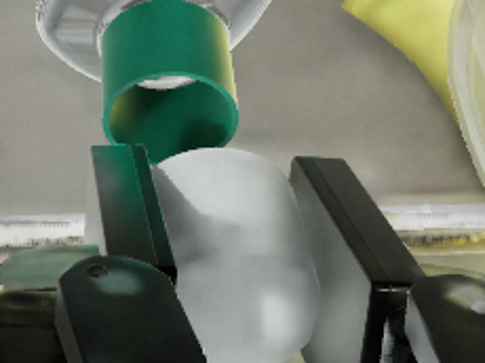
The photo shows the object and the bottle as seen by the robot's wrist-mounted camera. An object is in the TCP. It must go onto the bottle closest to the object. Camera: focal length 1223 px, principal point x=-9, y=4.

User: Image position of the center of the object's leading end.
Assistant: x=209, y=211
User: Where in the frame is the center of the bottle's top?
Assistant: x=170, y=121
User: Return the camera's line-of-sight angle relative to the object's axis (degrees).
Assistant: 45
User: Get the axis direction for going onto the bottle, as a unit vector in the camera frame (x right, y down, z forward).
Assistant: [0.05, -0.65, 0.76]
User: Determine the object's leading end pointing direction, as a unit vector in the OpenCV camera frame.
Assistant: [0.00, -0.57, 0.82]
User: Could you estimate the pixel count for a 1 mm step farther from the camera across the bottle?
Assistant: 4.7
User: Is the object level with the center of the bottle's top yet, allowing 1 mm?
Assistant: no
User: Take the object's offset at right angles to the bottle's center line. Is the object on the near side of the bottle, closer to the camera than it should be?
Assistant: Yes
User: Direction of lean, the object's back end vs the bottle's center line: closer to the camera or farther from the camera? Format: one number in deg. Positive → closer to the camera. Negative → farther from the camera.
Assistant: 5
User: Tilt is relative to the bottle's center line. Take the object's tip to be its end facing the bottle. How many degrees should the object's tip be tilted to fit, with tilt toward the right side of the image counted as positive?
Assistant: 4°
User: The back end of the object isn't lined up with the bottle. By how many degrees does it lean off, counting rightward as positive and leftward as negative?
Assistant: +4°
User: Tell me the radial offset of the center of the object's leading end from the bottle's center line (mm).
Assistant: 5.1
